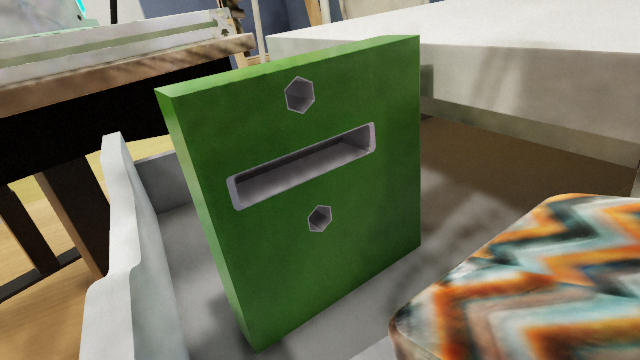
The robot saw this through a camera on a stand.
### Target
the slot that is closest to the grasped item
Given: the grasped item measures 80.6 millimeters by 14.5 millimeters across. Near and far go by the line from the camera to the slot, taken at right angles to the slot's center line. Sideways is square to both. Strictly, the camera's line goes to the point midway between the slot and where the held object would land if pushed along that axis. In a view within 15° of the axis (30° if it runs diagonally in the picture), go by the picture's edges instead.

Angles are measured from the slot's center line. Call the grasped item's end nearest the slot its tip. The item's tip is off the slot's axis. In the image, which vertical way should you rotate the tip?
Up
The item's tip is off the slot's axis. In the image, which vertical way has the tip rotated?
Down
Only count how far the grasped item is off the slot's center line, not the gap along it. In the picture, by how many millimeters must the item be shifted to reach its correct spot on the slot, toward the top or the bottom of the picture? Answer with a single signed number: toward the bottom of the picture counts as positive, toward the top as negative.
-5.2 mm
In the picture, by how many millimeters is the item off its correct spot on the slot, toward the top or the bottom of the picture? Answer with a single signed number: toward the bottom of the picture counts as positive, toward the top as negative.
+5.2 mm
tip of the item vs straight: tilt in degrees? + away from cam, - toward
+11°
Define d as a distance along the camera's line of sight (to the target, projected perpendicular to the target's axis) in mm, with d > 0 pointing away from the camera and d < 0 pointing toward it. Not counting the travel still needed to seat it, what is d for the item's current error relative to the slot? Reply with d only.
-6.6
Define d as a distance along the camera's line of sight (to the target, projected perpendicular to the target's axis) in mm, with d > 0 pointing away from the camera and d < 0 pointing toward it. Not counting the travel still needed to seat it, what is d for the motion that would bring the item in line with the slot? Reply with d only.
6.6
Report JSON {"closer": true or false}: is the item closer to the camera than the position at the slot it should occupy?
{"closer": true}
